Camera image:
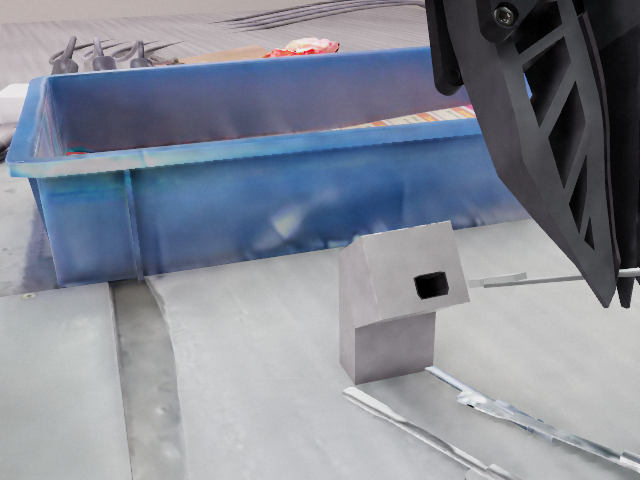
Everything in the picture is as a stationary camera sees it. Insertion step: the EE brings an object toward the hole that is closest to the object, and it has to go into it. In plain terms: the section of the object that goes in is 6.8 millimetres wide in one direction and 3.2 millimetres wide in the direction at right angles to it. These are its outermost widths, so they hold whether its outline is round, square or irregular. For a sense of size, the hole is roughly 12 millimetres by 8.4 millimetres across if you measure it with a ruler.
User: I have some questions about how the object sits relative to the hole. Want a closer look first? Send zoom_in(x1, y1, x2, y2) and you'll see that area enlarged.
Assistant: zoom_in(340, 240, 500, 400)
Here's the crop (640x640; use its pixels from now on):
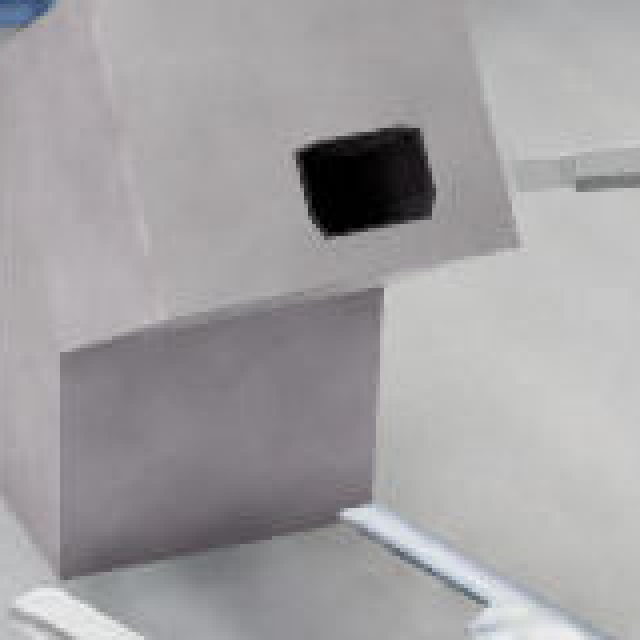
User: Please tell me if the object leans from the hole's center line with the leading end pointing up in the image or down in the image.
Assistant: up
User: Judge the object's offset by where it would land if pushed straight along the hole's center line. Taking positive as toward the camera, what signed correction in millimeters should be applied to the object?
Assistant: +3.3 mm
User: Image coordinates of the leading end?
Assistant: (534,172)
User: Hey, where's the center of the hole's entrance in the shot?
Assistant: (367,181)
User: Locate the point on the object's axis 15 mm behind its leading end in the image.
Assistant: (619,164)
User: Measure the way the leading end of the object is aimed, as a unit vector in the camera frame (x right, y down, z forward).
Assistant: [-0.25, 0.10, 0.96]
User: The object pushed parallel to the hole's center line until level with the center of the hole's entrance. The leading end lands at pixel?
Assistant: (413,213)
